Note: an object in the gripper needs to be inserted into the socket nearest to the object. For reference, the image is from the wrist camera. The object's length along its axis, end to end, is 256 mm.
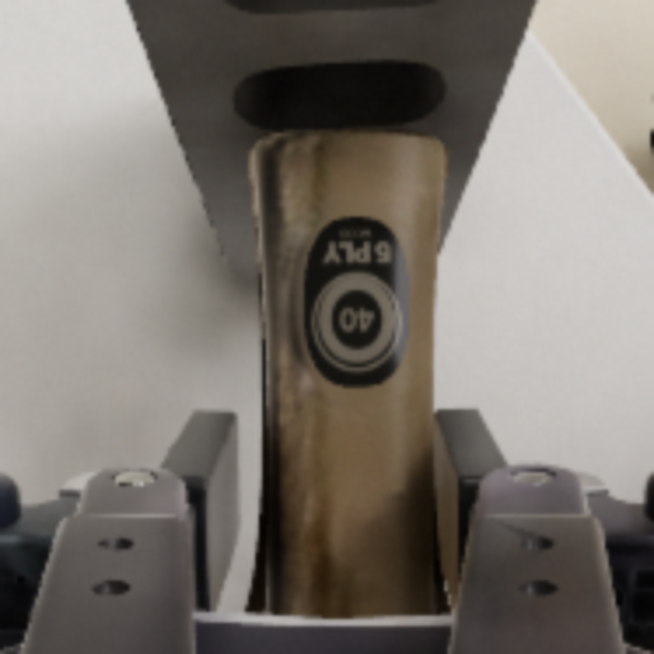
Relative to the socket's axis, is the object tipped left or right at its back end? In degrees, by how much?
4° left
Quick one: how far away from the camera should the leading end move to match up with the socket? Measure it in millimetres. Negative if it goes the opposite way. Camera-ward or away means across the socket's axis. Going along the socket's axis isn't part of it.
-11
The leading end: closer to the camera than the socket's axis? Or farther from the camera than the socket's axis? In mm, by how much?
11 mm farther
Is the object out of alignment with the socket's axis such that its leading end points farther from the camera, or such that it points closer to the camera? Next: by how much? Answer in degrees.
0°
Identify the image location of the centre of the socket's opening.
[339, 99]
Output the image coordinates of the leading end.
[348, 151]
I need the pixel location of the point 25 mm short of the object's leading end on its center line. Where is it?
[346, 297]
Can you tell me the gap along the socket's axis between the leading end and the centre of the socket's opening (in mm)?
5
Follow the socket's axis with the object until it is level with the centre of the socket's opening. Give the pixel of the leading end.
[346, 125]
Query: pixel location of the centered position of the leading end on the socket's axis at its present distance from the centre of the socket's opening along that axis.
[341, 126]
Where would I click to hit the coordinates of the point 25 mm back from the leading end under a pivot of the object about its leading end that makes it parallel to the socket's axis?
[358, 297]
